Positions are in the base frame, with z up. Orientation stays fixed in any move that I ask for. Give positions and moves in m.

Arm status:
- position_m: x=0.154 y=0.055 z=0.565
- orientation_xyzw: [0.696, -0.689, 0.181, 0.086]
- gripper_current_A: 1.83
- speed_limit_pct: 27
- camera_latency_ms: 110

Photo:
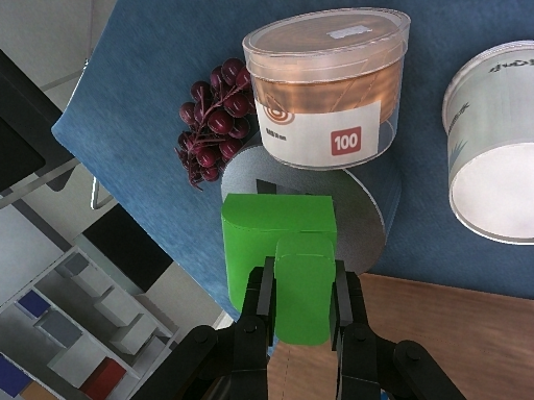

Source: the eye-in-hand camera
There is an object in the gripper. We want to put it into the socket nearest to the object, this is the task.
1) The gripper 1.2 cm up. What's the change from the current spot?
x=0.000 y=0.000 z=0.012
